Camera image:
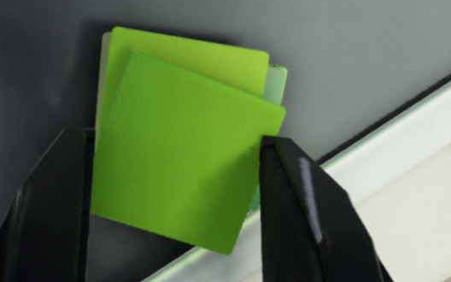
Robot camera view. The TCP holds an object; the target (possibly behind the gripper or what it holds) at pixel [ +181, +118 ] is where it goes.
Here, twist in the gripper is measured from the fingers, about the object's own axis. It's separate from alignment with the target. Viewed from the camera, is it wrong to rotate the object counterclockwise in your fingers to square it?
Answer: No

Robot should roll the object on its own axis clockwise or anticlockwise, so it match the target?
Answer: anticlockwise

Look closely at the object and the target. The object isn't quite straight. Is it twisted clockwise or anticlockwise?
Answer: clockwise

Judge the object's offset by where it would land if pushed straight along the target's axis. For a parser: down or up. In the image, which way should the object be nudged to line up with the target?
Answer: up

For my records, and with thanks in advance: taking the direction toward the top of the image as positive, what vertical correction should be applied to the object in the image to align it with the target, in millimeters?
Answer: +5.3 mm

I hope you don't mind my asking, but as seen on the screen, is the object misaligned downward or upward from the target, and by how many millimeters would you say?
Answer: Downward, 5.3 mm
